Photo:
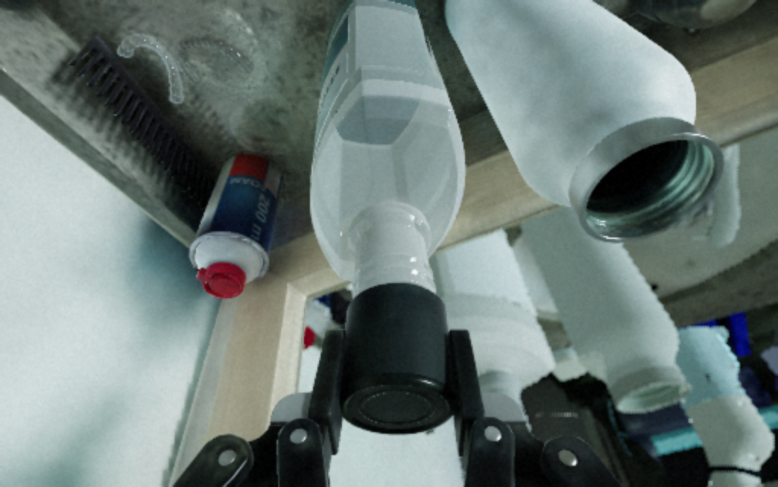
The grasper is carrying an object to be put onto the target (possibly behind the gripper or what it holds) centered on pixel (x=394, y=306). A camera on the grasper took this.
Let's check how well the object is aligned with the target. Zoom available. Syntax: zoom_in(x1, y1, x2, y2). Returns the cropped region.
zoom_in(340, 270, 530, 460)
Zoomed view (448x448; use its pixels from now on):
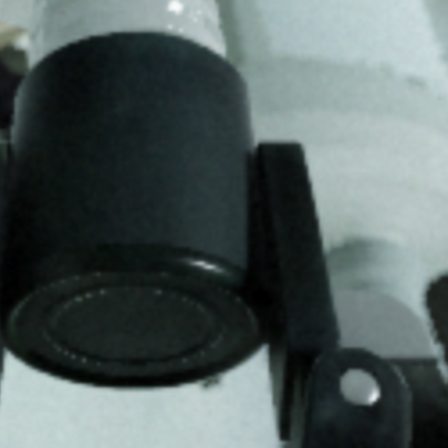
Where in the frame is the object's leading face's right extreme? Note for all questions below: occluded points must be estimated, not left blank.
(251, 104)
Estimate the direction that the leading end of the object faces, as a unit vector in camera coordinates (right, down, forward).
[0.02, -0.67, 0.74]
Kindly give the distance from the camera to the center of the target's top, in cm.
17.6 cm
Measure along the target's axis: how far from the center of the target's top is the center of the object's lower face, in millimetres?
5 mm
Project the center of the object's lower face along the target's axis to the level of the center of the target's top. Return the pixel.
(130, 83)
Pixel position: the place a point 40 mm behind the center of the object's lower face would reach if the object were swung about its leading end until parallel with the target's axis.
(154, 334)
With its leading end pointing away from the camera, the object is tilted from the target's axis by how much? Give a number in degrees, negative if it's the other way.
3
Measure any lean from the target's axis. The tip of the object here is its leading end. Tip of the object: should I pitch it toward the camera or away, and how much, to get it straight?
Toward, 3°
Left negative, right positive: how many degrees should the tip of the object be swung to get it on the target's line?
-5°
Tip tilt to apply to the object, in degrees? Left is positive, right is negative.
+5°
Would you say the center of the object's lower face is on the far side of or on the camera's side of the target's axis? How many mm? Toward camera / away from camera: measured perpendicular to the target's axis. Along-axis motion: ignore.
camera's side, 1 mm
